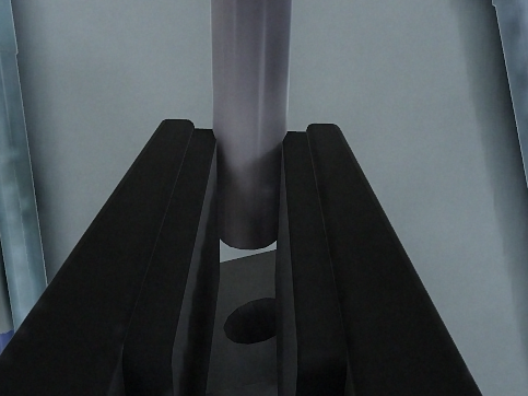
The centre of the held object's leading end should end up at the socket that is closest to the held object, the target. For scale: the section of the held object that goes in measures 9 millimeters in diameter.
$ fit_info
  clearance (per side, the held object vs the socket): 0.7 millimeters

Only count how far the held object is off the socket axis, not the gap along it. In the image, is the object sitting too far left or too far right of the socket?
Right
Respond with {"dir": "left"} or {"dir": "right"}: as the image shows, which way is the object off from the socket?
{"dir": "right"}
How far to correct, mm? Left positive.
2.4 mm
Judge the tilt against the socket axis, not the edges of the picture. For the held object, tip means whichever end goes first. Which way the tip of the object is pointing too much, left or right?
It points too much to the left.
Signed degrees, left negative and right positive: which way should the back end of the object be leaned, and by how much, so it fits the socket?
-17°
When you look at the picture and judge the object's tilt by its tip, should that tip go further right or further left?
The tip should go further right.
